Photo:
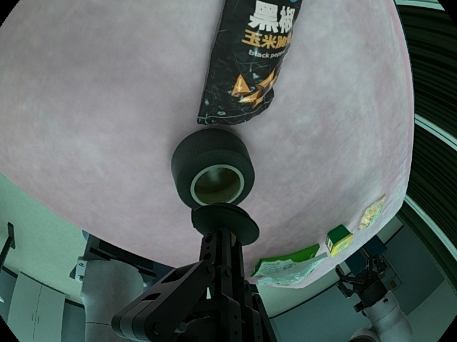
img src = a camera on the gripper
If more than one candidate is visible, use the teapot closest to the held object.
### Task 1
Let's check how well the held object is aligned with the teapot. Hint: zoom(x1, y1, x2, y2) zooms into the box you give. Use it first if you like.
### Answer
zoom(170, 150, 280, 260)
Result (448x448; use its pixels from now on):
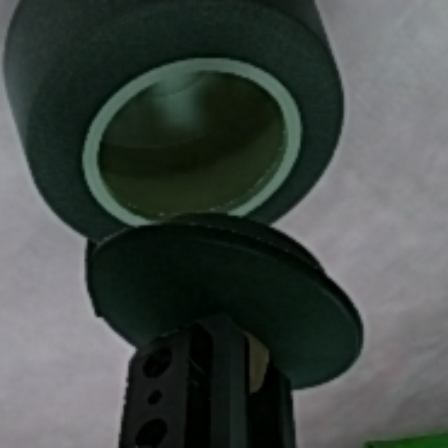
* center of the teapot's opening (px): [195, 153]
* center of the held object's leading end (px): [235, 273]
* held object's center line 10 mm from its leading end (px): [223, 311]
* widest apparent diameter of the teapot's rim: 195 px
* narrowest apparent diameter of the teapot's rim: 148 px
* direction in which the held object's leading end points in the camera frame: [0.25, -0.64, 0.73]
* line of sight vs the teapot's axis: 41°
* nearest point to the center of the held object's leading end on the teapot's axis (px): [235, 273]
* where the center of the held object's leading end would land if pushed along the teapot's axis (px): [195, 153]

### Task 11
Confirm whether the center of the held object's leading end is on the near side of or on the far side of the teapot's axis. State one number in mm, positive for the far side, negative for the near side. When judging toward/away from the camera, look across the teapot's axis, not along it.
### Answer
+0.1

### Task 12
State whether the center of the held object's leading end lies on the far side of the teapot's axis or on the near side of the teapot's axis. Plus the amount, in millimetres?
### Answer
far side, 0.1 mm

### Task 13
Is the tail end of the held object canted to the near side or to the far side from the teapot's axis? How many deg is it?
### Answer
far side, 1°

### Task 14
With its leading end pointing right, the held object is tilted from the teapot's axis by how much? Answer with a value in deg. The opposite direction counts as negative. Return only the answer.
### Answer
+30

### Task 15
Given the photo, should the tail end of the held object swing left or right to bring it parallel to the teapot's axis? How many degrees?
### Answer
right, 30°
